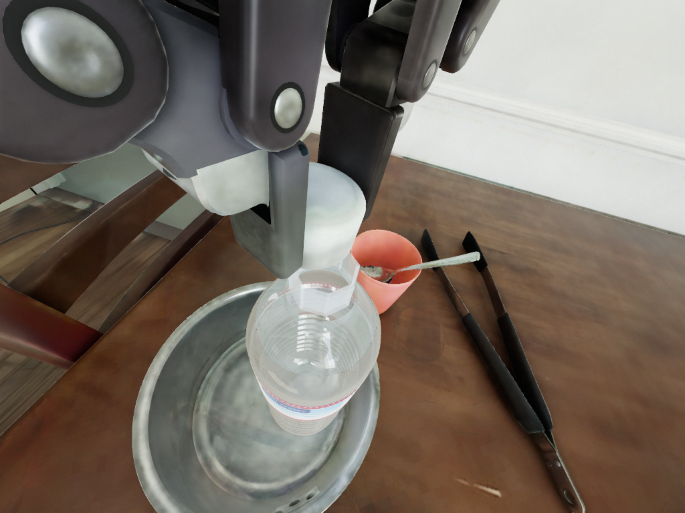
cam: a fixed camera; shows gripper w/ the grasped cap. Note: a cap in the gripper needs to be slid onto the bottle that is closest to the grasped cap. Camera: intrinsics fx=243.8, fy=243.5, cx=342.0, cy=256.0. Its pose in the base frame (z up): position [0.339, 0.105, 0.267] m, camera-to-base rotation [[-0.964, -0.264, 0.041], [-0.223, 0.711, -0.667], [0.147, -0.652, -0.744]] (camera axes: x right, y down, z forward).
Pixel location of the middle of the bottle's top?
(325, 266)
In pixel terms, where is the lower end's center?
(308, 231)
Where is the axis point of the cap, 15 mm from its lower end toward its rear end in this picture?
(315, 195)
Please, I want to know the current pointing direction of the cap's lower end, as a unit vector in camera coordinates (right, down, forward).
[-0.23, 0.59, 0.77]
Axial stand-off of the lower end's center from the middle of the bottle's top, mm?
9.6 mm
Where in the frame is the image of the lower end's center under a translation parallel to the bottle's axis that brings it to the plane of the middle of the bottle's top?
(307, 251)
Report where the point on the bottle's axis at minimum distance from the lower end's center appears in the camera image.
(328, 247)
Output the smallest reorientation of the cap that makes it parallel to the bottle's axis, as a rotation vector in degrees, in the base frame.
[3, 6, 0]
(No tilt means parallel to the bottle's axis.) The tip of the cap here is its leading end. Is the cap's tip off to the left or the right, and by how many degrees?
The left, 5°
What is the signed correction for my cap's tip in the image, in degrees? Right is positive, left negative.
5°
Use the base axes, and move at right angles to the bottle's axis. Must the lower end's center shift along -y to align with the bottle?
No
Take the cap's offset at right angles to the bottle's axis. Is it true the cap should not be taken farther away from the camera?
Yes
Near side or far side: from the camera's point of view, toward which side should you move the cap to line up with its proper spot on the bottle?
Near side
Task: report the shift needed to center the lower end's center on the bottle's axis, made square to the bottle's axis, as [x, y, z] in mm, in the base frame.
[-7.9, 4.4, 0.0]
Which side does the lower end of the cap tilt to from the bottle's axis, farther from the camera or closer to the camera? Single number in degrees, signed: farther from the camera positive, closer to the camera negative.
4
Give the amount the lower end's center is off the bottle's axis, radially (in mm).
9.1 mm
